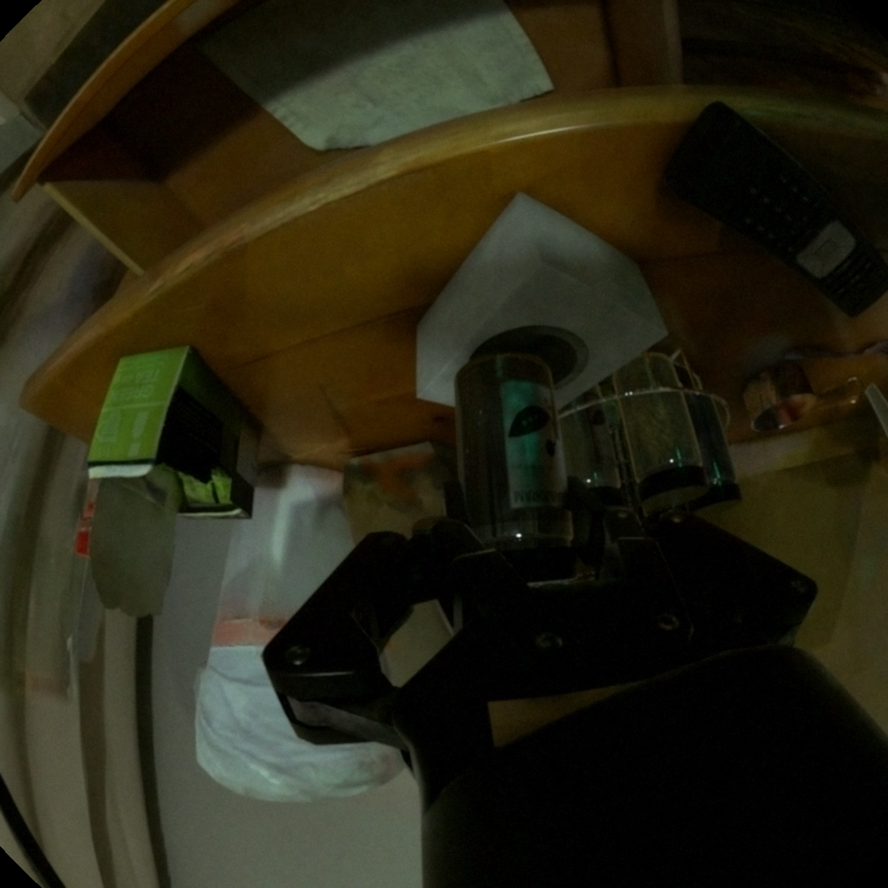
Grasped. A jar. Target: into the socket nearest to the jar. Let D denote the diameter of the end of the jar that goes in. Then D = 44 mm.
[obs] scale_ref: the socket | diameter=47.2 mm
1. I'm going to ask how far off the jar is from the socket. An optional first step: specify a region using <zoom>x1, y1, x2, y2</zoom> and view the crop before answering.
<zoom>270, 290, 620, 640</zoom>
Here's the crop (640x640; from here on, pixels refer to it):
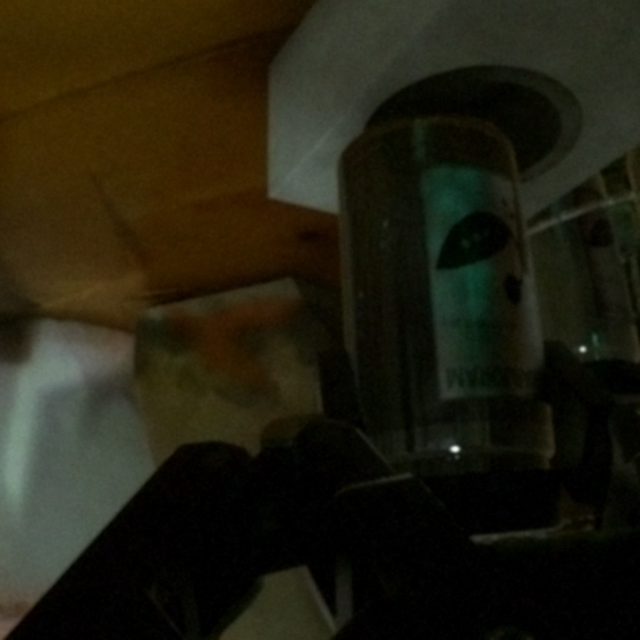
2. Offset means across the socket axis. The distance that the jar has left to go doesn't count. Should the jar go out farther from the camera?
Yes
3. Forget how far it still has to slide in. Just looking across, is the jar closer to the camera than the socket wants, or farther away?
closer
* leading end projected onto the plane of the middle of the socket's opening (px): (421, 130)
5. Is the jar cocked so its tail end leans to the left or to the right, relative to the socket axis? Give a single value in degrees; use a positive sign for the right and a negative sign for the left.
-1
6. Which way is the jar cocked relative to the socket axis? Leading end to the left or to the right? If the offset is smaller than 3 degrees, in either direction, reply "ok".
ok
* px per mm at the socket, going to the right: 3.8
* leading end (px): (424, 157)
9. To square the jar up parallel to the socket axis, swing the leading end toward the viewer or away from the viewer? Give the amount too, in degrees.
4 degrees away
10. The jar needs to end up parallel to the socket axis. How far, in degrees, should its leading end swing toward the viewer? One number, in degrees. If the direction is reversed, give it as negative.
-4
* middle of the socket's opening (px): (473, 138)
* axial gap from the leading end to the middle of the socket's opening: 8.4 mm
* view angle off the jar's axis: 61 degrees
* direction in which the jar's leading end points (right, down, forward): [-0.04, -0.93, 0.35]
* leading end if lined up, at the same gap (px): (477, 165)
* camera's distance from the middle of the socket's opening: 19.8 cm
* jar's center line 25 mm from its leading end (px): (434, 251)
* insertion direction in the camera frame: [-0.03, -0.91, 0.42]
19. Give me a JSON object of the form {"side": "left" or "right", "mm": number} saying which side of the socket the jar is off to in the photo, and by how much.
{"side": "left", "mm": 13.0}
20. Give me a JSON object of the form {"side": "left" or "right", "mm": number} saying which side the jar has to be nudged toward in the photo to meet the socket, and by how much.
{"side": "right", "mm": 13.0}
